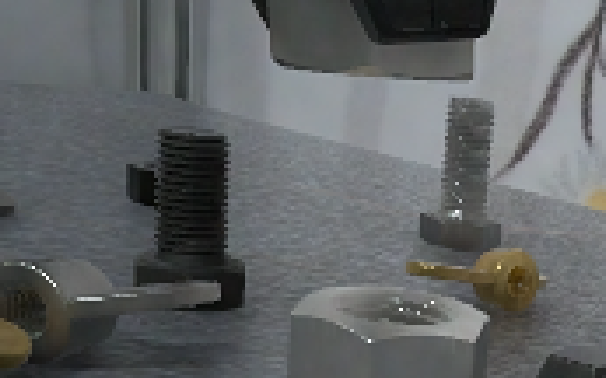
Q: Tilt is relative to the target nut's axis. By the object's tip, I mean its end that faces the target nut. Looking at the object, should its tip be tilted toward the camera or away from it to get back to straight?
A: away

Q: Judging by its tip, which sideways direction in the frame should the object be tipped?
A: Left

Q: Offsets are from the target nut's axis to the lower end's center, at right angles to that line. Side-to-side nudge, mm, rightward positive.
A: 4.3 mm

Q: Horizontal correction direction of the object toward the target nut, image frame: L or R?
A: R
